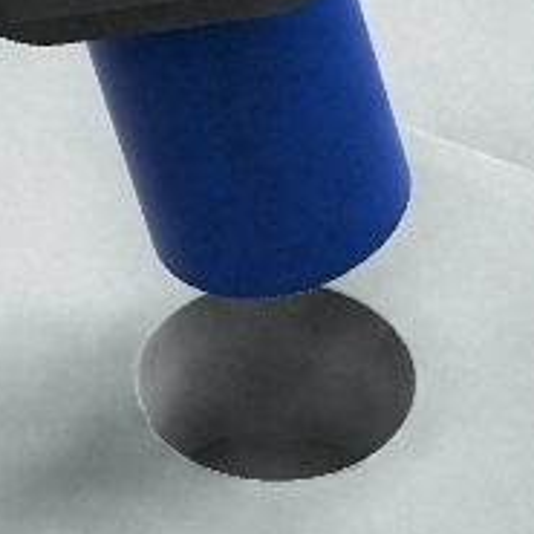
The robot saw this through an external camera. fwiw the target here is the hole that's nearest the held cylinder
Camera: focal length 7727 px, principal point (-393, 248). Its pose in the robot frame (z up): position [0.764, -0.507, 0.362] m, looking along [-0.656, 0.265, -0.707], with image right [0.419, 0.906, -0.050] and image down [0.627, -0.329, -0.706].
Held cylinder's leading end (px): (282, 210)
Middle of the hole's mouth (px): (275, 378)
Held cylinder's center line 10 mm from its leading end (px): (244, 90)
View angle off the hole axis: 44 deg
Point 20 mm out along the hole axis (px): (279, 144)
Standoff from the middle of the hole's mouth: 11.7 mm
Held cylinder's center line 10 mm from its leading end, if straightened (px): (284, 91)
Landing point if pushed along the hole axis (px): (279, 345)
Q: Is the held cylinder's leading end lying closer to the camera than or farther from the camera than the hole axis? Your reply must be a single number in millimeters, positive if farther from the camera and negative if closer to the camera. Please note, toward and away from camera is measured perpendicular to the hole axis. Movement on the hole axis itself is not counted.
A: 2.8
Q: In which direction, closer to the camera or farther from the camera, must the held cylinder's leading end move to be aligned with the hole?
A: Closer
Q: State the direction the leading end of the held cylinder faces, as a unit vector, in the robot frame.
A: [0.14, 0.19, -0.97]
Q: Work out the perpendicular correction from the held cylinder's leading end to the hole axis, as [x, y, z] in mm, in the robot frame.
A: [2.4, -1.6, 0.0]
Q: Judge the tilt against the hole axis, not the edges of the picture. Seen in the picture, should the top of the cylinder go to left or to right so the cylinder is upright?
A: right
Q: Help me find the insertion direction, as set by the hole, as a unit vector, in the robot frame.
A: [0.00, 0.00, -1.00]
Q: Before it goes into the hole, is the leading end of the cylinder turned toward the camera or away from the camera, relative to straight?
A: toward
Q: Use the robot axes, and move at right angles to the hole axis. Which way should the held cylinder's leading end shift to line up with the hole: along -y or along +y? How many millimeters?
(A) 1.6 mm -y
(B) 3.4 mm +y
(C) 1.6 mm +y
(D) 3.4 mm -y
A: A
